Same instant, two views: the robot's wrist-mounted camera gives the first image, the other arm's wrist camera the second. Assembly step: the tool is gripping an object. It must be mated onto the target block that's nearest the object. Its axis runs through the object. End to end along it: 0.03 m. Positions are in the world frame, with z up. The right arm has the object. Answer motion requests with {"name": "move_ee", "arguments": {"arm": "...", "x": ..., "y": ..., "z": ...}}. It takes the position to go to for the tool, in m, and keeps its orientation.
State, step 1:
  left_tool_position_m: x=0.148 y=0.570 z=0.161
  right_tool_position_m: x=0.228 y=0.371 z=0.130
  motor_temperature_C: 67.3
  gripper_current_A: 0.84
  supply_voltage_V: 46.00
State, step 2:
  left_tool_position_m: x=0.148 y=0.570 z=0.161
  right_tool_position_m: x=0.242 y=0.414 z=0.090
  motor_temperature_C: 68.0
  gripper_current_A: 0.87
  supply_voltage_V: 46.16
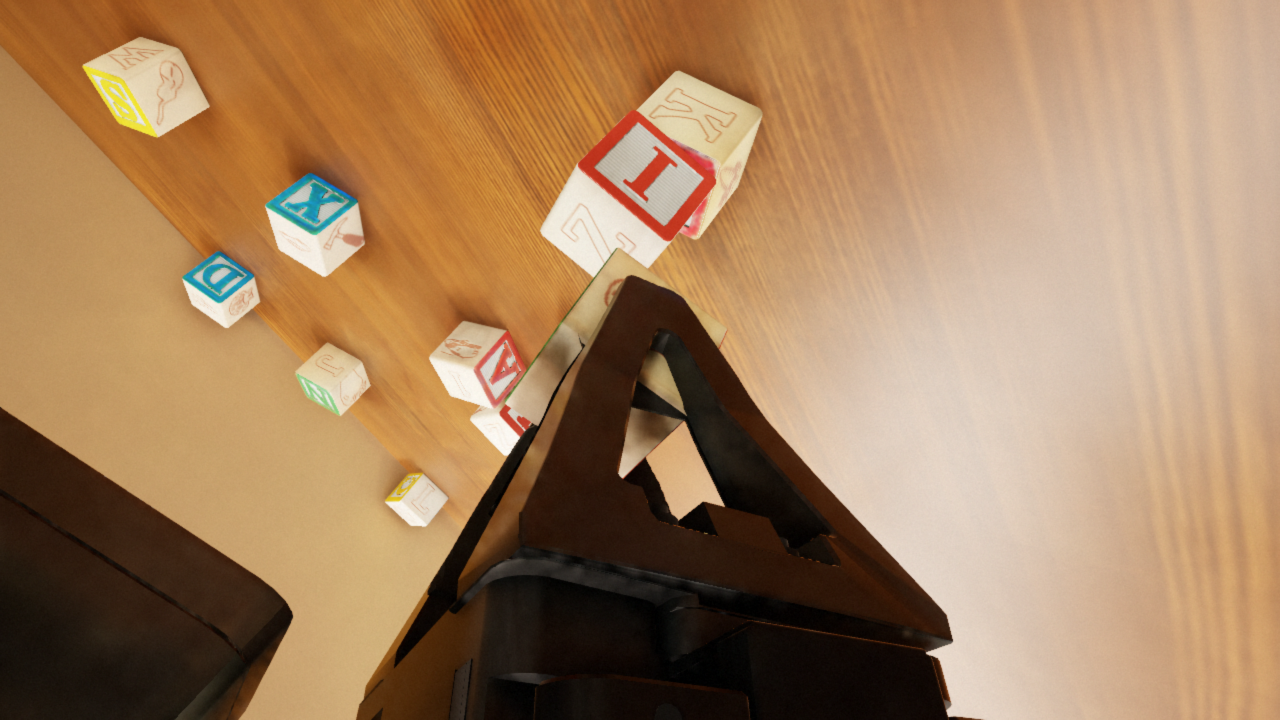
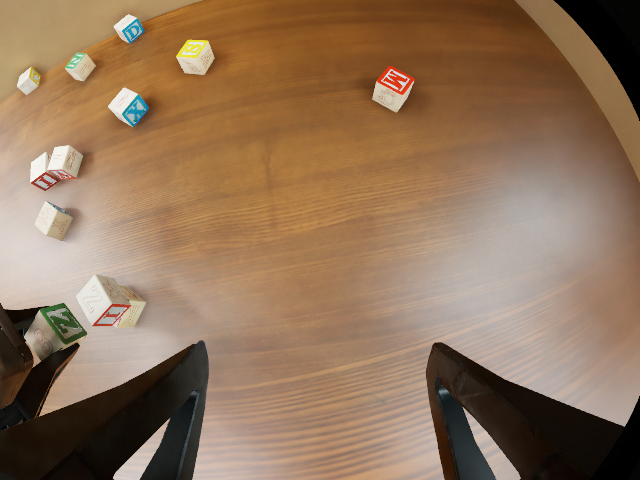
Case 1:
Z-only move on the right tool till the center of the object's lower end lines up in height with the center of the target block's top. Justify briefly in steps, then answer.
Now at x=0.242 y=0.414 z=0.090
Move by x=0.000 y=0.000 z=-0.023
x: 0.242 + 0.000 = 0.242
y: 0.414 + 0.000 = 0.414
z: 0.090 - 0.023 = 0.067
Answer: {"name": "move_ee", "arguments": {"arm": "right", "x": 0.242, "y": 0.414, "z": 0.067}}
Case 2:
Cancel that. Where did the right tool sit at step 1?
x=0.228 y=0.371 z=0.130
